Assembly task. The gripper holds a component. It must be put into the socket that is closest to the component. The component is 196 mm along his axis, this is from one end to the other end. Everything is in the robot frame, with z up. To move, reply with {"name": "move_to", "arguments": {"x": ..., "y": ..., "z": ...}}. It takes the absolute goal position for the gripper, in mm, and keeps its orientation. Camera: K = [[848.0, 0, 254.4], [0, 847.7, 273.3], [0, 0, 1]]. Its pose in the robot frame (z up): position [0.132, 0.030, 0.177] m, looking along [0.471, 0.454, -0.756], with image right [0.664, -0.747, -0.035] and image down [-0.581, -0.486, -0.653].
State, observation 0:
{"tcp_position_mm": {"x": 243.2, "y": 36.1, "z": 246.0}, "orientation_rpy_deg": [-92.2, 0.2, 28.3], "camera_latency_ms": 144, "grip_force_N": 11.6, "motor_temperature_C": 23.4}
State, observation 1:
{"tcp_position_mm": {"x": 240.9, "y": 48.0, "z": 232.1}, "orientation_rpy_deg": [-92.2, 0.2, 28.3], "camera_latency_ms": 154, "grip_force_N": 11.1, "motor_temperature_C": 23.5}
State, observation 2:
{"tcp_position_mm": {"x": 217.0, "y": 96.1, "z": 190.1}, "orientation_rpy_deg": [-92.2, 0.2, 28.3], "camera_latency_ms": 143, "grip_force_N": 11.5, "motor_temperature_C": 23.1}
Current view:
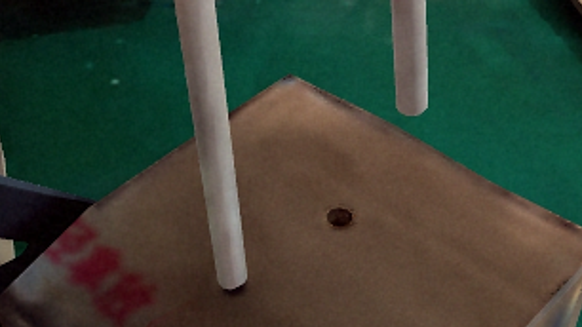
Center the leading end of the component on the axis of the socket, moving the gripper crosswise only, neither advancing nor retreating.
{"name": "move_to", "arguments": {"x": 209.5, "y": 103.2, "z": 190.1}}
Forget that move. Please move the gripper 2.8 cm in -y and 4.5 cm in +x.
{"name": "move_to", "arguments": {"x": 262.0, "y": 68.1, "z": 190.1}}
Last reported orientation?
[-92.2, 0.2, 28.3]
